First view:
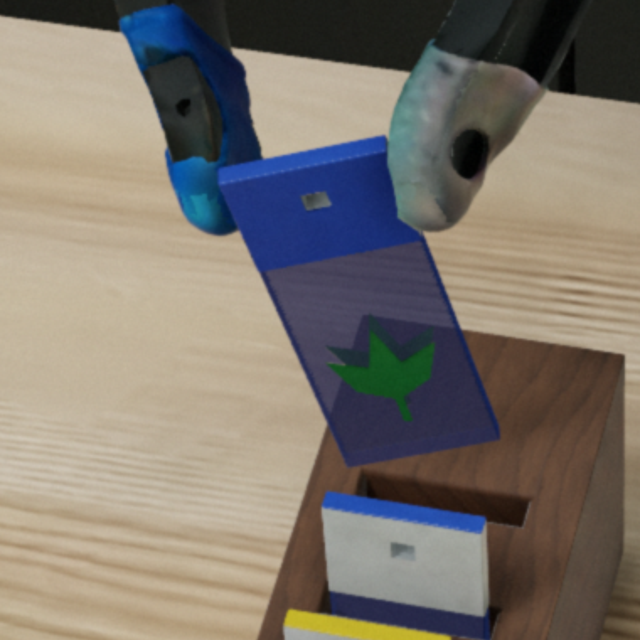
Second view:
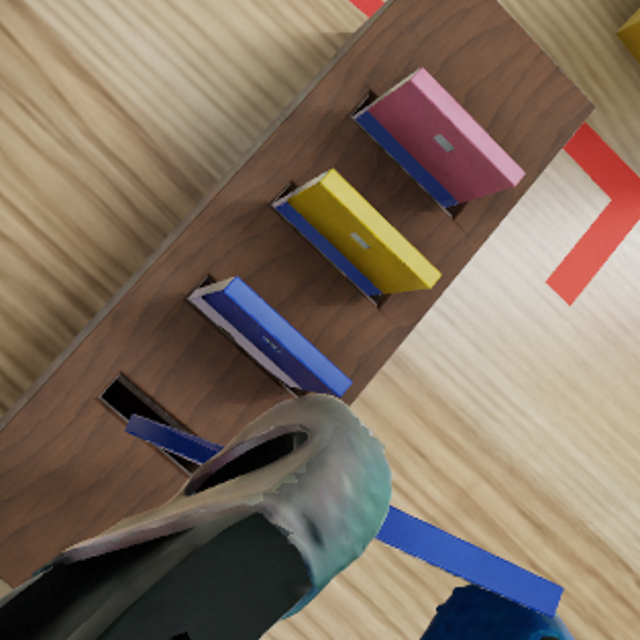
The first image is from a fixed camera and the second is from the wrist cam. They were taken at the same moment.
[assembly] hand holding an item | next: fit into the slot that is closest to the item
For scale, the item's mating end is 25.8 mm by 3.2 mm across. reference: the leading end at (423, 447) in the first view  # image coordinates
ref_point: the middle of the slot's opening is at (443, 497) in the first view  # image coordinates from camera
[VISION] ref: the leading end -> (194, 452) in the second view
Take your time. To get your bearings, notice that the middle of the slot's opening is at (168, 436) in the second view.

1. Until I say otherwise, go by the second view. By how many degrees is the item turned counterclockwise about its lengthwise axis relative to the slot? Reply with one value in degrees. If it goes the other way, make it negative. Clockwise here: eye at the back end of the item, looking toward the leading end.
16
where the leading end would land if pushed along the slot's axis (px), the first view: (425, 498)
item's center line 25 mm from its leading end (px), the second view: (256, 476)
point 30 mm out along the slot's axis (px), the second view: (194, 456)
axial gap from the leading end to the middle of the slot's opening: 13.4 mm
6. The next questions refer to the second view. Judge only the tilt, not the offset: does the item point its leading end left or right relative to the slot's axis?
left
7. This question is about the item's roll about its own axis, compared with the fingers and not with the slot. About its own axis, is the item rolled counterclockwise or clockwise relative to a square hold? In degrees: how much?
15° counterclockwise
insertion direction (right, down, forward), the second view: [-0.28, 0.02, 0.96]
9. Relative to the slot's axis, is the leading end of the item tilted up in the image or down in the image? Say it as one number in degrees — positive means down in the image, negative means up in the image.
-2
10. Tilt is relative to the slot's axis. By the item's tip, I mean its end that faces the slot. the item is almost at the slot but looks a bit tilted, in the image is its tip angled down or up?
its tip is angled up.
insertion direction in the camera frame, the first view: [0.08, 0.62, 0.78]
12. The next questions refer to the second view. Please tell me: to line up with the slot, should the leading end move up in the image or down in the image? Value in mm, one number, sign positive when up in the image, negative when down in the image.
1.4
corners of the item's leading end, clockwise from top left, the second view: (132, 413), (259, 471), (252, 488), (123, 431)
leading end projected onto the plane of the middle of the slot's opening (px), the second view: (182, 443)
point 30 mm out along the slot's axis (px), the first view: (437, 380)
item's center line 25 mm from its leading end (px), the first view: (385, 357)
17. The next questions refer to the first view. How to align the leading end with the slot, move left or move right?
right
